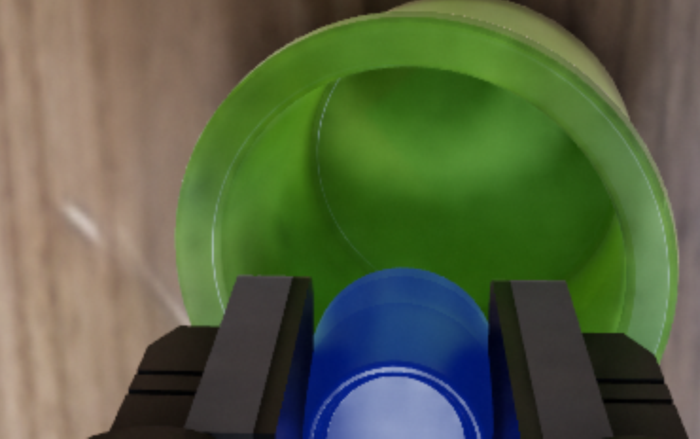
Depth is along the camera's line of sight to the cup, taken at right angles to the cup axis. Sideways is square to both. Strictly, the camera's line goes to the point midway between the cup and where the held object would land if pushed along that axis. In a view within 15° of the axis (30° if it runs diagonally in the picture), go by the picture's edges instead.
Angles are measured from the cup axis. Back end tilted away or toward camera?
toward

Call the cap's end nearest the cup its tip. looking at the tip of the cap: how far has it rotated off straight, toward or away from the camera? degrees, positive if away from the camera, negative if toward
+12°

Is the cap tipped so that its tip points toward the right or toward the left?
Its tip points toward the left.

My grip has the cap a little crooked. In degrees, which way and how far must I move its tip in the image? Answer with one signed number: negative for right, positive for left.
-5°

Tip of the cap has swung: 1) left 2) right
1

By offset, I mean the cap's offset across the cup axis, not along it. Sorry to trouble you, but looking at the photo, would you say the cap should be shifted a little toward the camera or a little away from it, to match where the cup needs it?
toward
